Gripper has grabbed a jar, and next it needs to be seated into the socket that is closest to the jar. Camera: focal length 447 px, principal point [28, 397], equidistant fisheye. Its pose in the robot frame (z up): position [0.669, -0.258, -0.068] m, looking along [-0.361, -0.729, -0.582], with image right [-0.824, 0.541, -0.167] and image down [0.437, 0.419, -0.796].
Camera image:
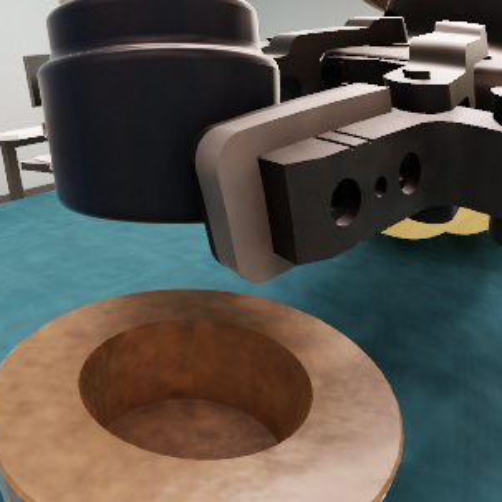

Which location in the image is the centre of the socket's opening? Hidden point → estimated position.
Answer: [196, 374]
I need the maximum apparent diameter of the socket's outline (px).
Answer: 235
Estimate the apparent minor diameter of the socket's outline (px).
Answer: 140
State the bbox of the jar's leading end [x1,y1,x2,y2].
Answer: [59, 177, 276, 227]
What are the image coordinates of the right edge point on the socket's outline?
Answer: [310, 380]
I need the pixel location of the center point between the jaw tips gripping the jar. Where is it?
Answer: [166, 173]
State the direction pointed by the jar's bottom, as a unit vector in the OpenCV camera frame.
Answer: [0.15, 0.78, 0.60]
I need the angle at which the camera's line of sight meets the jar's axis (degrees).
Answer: 77
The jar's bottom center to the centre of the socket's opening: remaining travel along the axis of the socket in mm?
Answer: 26.4 mm
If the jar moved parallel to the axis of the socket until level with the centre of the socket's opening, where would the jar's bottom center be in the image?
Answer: [171, 323]
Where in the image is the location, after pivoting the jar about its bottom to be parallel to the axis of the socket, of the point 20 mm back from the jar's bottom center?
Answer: [157, 87]
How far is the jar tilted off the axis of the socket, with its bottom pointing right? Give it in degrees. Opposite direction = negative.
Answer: -1
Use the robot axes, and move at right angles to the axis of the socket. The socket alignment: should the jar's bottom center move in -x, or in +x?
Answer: +x
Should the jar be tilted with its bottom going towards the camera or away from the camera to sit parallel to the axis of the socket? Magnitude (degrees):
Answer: 1° towards
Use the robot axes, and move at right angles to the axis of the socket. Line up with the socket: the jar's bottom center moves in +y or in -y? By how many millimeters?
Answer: 15.2 mm +y
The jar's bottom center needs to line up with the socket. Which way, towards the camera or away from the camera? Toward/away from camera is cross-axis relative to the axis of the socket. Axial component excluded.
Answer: Towards
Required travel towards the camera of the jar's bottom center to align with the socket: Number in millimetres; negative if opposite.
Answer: 18.0
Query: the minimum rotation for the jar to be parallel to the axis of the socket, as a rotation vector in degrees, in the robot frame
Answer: [2, 0, 0]
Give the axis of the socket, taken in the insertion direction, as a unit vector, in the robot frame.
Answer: [0.00, 0.00, -1.00]
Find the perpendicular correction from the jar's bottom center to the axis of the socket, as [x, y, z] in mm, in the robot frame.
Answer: [10.9, 15.2, 0.0]
